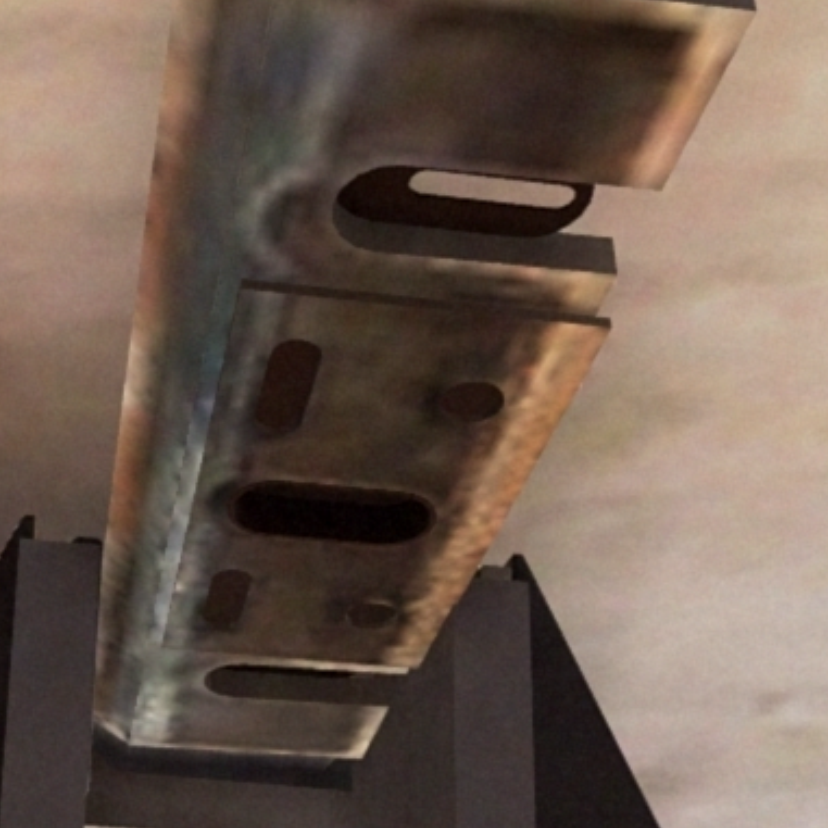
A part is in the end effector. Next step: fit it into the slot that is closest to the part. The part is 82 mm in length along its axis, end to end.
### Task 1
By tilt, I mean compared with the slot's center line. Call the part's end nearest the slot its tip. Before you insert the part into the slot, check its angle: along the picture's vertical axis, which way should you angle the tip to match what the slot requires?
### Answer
Up

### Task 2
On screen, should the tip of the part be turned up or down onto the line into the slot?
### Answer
up

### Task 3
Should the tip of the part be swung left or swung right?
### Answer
It should be swung left.

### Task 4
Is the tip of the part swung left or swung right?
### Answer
It's swung right.

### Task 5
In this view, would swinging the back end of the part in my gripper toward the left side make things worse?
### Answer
Yes
